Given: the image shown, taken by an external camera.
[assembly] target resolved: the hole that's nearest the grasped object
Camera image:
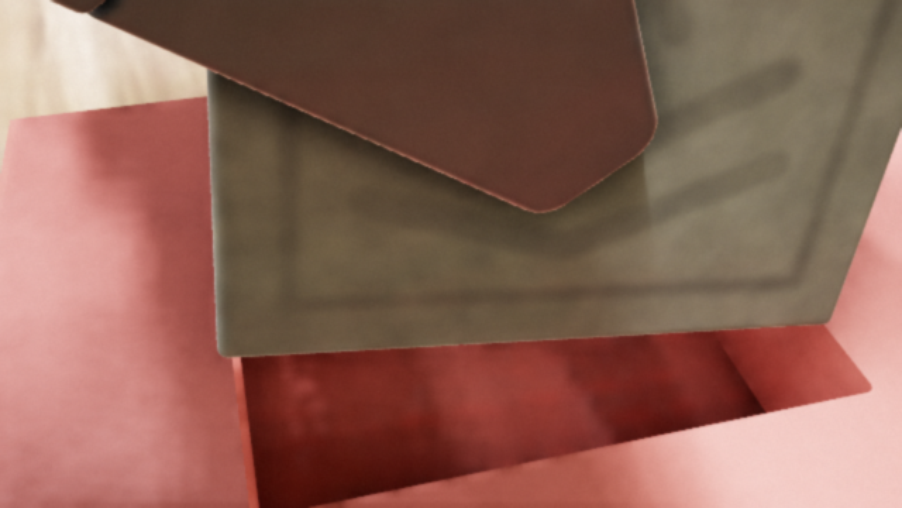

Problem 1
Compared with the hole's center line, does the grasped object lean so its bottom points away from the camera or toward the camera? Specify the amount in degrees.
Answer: 9 deg toward
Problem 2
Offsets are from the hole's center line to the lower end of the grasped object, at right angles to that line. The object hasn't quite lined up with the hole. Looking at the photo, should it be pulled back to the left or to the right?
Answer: It should be pulled back to the right.
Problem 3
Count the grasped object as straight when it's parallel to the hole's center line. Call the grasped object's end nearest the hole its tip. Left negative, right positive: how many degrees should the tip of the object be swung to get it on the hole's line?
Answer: 4°
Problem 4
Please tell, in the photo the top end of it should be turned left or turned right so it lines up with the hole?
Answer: left
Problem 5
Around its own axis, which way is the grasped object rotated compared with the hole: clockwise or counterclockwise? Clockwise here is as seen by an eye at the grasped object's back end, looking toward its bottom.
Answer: clockwise
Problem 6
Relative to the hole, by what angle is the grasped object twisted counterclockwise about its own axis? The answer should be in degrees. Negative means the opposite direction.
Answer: -2
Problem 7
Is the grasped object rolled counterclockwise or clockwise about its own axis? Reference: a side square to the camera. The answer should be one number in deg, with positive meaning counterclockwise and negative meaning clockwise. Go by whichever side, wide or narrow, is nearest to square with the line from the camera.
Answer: 17
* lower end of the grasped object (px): (477,200)
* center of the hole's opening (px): (496,256)
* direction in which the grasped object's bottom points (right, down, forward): [-0.10, 0.85, 0.52]
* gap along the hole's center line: 7.7 mm
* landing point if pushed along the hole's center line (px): (475,254)
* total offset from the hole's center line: 2.3 mm
